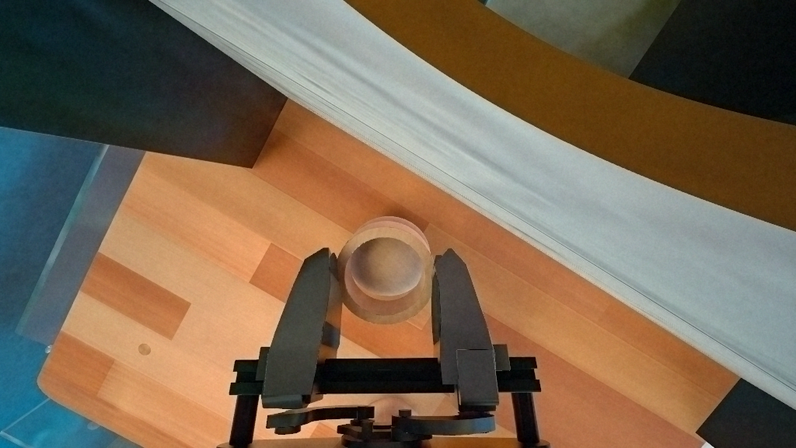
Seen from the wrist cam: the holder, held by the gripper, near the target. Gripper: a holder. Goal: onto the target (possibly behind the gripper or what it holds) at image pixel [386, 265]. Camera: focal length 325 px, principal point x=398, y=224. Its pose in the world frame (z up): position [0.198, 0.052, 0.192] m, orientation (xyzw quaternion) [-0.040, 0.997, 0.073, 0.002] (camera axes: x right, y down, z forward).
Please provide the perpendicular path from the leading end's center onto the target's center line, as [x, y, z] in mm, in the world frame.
[0.3, 0.2, 0.0]

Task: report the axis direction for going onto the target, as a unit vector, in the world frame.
[0.00, 0.00, -1.00]

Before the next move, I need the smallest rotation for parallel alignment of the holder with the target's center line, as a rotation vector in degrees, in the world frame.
[0, 0, 0]
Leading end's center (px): x=386, y=266
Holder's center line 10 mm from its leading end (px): x=385, y=272
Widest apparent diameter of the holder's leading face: 91 px
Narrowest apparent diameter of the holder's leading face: 88 px
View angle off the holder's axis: 16.3°
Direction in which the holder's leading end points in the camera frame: [0.01, -0.15, 0.99]
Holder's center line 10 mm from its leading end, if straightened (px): x=385, y=272
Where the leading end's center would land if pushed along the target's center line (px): x=386, y=265
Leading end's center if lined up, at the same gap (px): x=385, y=266
